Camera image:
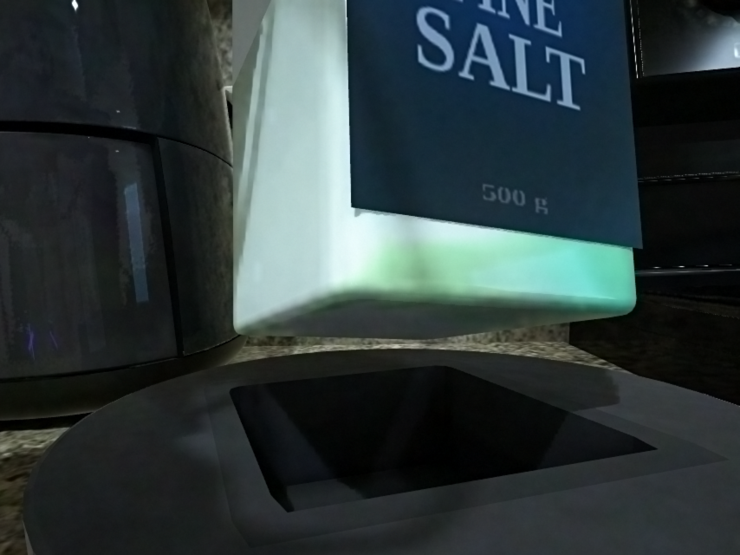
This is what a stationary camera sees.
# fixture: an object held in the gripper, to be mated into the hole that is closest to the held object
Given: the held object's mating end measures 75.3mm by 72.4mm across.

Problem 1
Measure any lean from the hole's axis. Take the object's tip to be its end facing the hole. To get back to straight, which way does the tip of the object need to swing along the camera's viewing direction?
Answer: Away from the camera

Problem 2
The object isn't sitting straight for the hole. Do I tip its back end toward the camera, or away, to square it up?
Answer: Toward

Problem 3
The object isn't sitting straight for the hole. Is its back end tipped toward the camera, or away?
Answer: Away

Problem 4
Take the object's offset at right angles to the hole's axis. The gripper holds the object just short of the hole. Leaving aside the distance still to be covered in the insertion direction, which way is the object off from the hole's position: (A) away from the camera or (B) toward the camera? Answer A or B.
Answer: A

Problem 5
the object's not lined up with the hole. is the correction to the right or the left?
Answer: to the left
